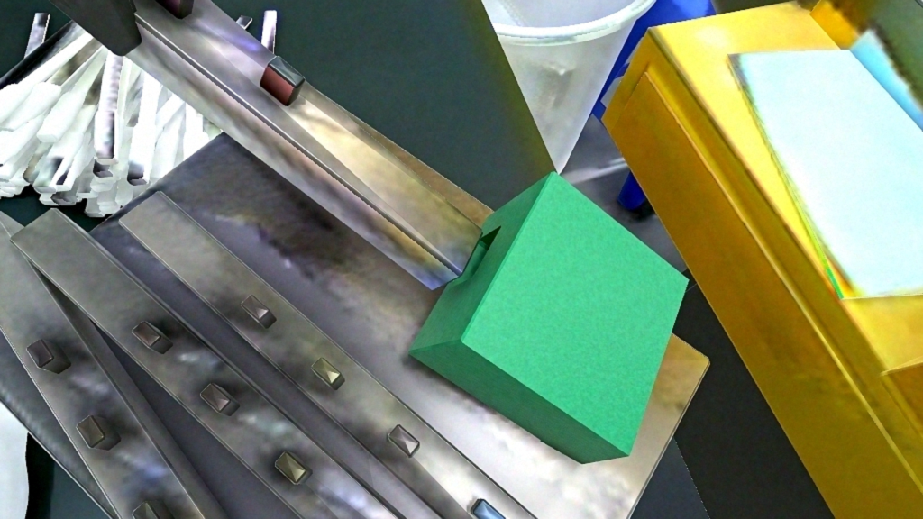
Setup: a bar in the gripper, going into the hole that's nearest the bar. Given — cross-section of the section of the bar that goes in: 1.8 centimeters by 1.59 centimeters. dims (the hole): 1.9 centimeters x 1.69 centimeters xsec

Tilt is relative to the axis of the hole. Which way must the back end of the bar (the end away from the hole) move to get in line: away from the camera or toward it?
Away from the camera
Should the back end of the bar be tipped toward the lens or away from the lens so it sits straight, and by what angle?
Away from the lens, 5.1°
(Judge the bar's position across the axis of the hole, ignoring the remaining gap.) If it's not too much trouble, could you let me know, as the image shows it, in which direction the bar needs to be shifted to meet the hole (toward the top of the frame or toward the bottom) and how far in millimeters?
Toward the top of the frame, 4 mm
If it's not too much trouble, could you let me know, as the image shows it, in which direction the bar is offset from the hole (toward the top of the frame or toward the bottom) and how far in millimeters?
Toward the bottom of the frame, 4 mm
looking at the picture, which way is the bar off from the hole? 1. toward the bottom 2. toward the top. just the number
1
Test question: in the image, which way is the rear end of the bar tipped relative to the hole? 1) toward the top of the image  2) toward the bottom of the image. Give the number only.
1
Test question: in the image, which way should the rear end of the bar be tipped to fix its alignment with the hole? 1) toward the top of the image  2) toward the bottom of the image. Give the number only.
2
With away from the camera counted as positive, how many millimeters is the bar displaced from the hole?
-3 mm
